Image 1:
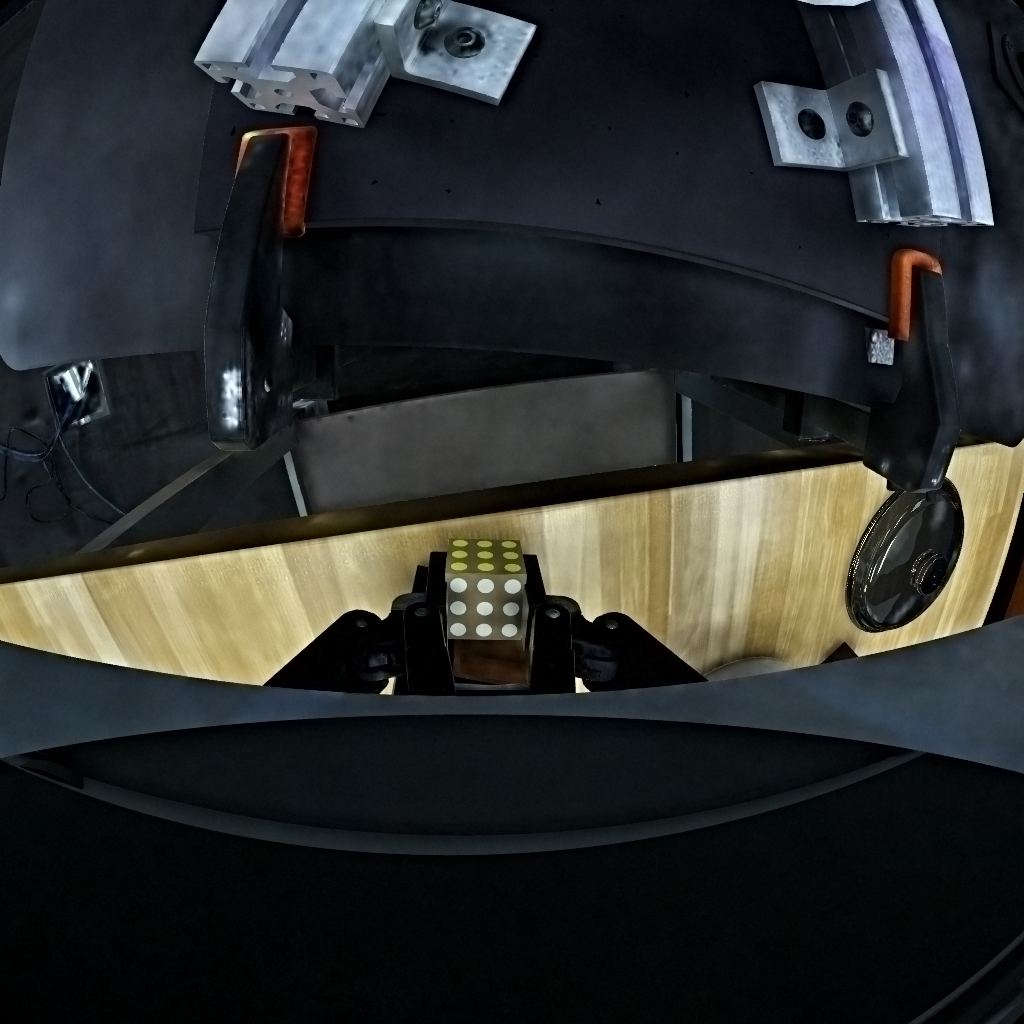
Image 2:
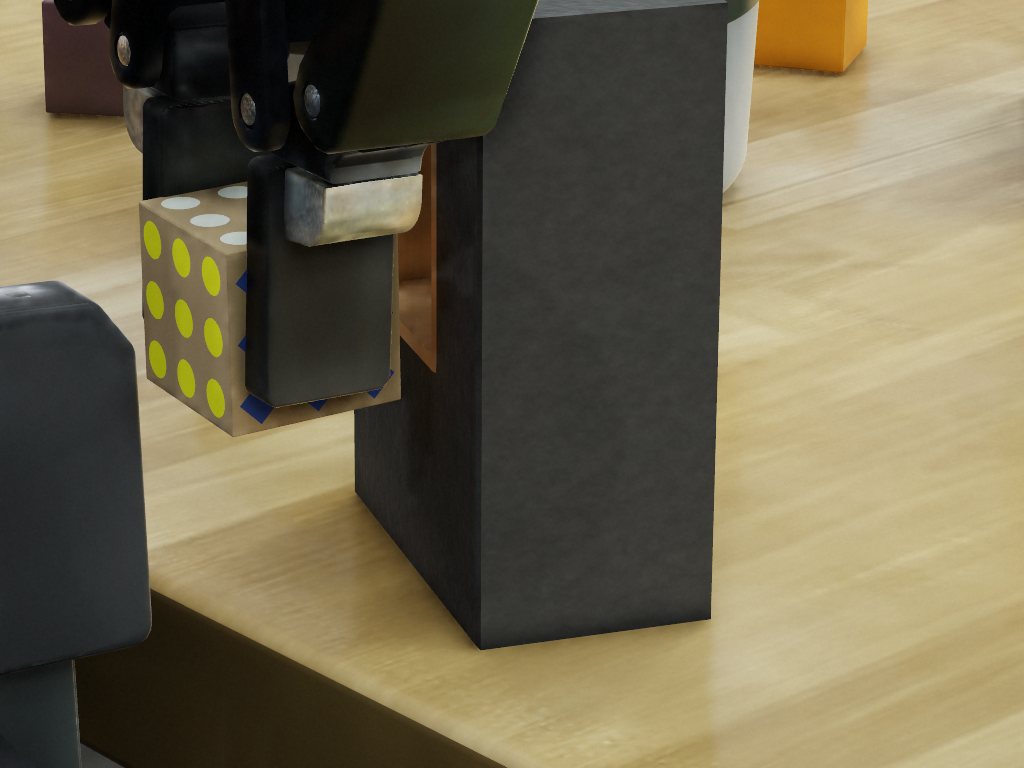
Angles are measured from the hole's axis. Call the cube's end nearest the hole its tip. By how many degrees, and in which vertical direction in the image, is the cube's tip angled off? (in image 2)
5° up

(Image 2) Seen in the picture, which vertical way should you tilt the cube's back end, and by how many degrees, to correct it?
Up, 5°

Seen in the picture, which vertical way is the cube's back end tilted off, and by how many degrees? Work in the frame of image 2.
Down, 5°

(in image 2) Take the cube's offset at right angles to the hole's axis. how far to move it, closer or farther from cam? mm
farther, 8 mm

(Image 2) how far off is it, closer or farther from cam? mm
closer, 8 mm

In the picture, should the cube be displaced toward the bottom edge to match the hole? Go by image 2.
No

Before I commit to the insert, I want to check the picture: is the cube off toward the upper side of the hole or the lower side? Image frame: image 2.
It's off toward the lower side in the picture.

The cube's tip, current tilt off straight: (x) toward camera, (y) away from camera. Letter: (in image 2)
y
